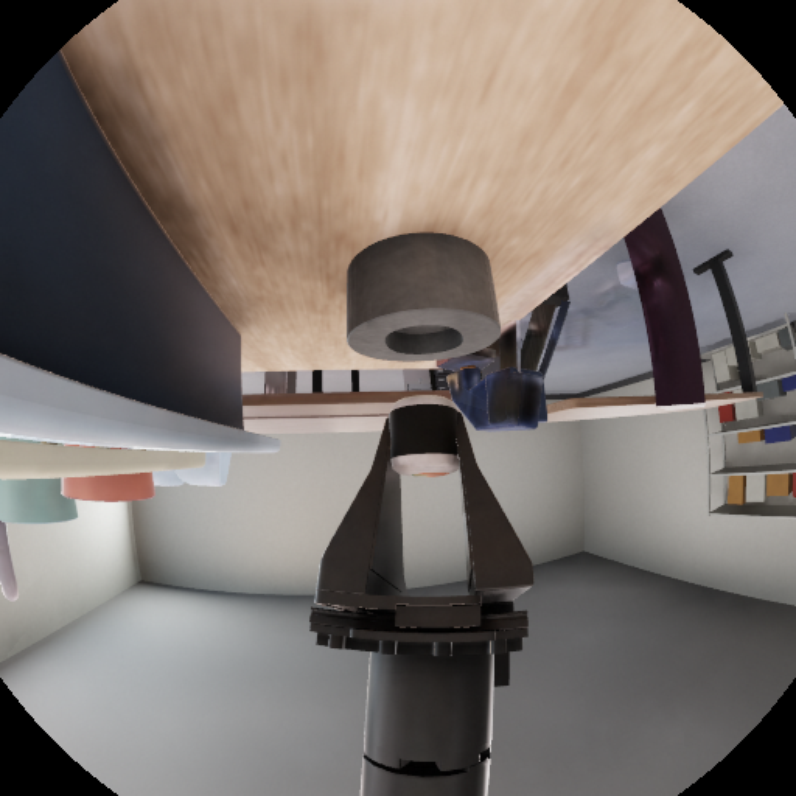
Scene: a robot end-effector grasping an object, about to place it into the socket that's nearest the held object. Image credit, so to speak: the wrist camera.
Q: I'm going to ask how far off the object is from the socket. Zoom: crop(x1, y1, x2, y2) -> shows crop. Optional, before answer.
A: crop(320, 290, 540, 510)
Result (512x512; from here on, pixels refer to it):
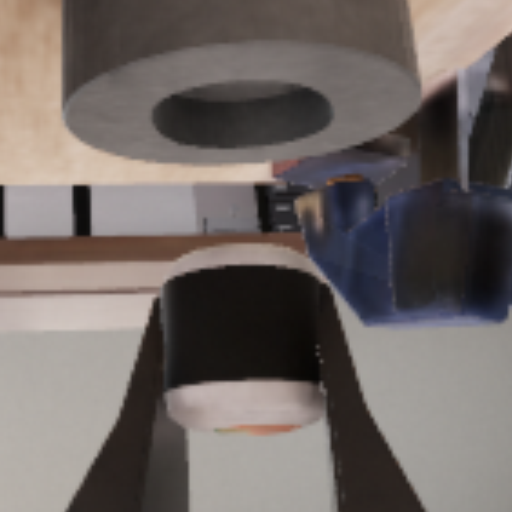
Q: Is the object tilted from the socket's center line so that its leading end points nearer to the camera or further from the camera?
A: Further
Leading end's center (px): (243, 261)
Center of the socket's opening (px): (243, 118)
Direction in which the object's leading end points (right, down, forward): [-0.02, -0.94, 0.33]
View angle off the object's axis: 71°
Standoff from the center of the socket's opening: 26.9 mm
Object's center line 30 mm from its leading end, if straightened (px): (251, 408)
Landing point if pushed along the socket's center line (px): (234, 136)
